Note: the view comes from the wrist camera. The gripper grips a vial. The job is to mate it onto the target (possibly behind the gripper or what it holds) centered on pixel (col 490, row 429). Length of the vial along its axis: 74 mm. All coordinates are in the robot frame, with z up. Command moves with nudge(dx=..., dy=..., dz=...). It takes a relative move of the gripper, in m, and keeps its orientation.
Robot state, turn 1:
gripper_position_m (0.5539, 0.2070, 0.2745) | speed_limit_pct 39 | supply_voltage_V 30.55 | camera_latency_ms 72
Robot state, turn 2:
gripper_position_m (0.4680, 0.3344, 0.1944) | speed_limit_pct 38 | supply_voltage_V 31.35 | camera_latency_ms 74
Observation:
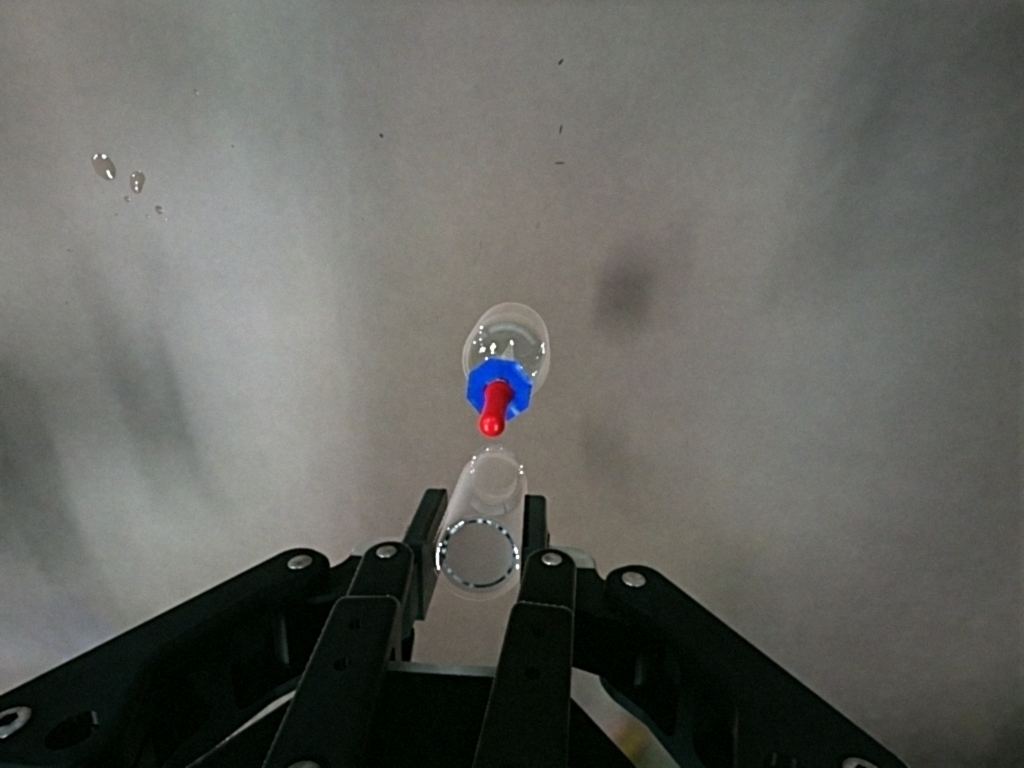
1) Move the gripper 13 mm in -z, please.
nudge(dx=0.0000, dy=0.0000, dz=-0.0130)
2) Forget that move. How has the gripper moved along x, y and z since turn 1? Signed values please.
(-0.0859, 0.1274, -0.0801)
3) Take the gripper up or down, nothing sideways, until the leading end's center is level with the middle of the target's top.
nudge(dx=0.0000, dy=0.0000, dz=-0.0267)
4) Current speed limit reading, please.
38%
